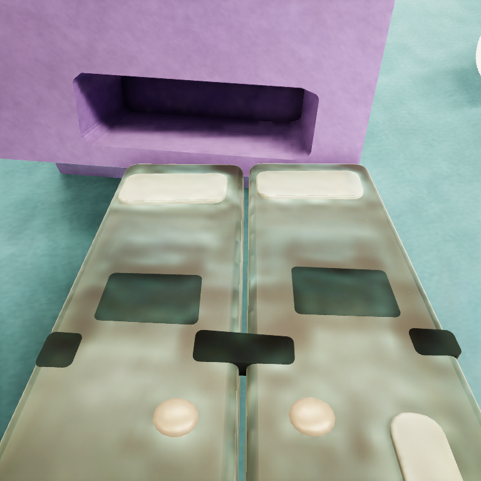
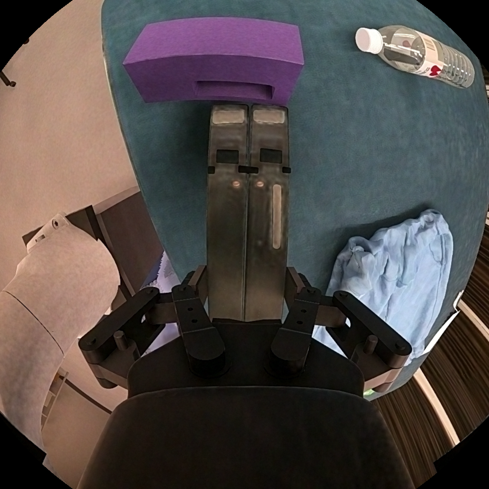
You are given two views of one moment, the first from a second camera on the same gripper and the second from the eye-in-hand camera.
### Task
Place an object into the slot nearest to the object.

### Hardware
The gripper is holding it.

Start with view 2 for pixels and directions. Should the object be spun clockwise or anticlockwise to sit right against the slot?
clockwise
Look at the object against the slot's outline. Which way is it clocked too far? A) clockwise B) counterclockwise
B
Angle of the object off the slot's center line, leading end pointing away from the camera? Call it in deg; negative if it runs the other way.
-8
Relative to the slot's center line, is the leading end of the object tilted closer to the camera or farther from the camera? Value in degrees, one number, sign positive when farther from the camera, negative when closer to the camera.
-8
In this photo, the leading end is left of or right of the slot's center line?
Right
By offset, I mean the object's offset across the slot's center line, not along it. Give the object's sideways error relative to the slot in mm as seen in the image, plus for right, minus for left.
+13.7 mm
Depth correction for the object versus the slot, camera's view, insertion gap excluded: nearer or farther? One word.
nearer
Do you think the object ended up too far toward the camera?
No
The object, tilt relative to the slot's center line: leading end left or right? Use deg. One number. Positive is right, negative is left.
-3
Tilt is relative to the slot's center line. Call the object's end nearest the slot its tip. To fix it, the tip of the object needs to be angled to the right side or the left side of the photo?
It needs to be angled to the right side.
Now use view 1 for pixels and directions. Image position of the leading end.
(245, 187)
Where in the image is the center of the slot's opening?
(195, 118)
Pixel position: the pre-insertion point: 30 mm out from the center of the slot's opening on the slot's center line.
(169, 161)
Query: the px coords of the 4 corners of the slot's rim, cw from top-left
(70, 72), (320, 89), (309, 161), (82, 144)
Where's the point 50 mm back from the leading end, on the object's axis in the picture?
(242, 358)
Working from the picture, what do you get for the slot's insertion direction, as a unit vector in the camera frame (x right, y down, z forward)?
[0.06, -0.52, 0.85]
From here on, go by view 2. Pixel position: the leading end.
(249, 107)
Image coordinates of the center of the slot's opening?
(233, 89)
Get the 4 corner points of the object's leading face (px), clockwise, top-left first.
(211, 103), (287, 105), (284, 114), (214, 111)
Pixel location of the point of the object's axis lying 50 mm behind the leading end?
(247, 167)
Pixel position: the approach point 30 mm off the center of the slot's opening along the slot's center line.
(228, 121)
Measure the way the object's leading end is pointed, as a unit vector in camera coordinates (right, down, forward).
[0.03, -0.99, -0.15]
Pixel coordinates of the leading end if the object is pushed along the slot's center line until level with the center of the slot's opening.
(250, 102)
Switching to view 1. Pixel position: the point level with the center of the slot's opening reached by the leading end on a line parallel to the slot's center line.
(246, 179)
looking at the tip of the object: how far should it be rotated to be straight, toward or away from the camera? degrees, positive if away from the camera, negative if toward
+7°
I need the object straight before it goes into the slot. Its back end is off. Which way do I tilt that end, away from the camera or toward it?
Toward the camera.
